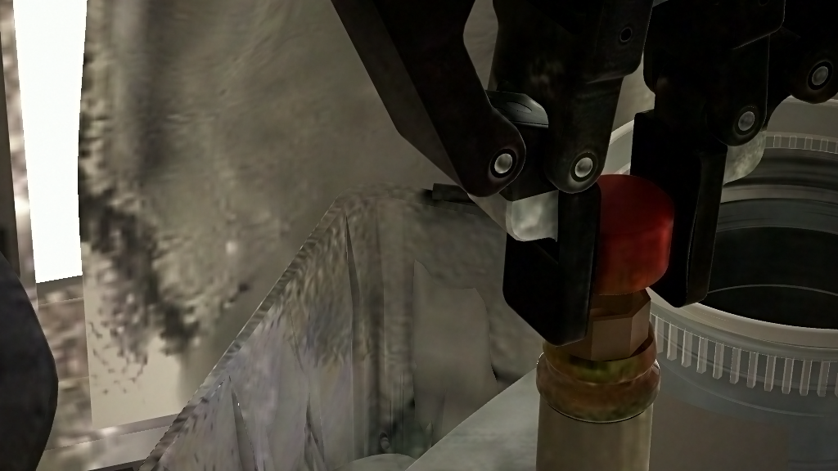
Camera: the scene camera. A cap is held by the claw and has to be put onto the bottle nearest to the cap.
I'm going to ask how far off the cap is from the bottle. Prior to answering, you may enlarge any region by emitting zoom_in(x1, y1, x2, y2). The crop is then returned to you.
zoom_in(480, 170, 710, 400)
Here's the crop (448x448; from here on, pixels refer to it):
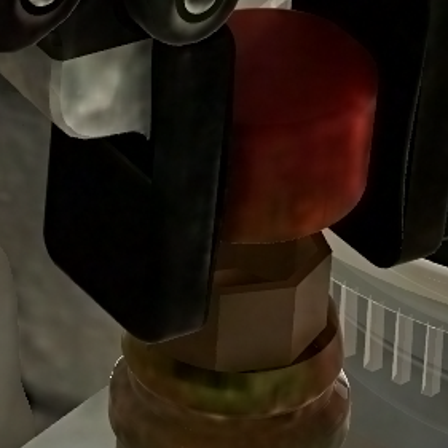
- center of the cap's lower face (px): (251, 177)
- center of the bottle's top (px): (231, 240)
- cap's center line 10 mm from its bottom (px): (256, 95)
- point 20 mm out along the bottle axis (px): (242, 78)
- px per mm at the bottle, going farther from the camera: 5.2
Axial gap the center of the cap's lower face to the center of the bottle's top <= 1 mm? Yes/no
no
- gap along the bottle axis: 9.4 mm
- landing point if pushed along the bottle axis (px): (246, 252)
